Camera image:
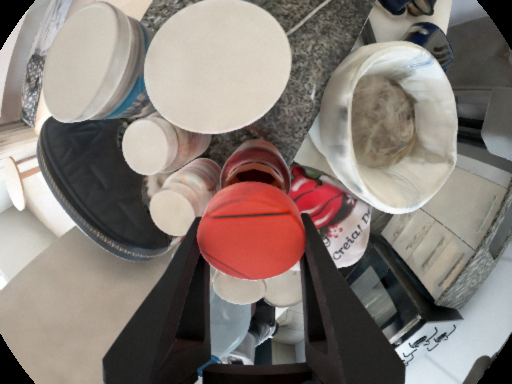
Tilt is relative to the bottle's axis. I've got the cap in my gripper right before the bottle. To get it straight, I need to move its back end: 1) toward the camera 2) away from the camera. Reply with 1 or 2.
1
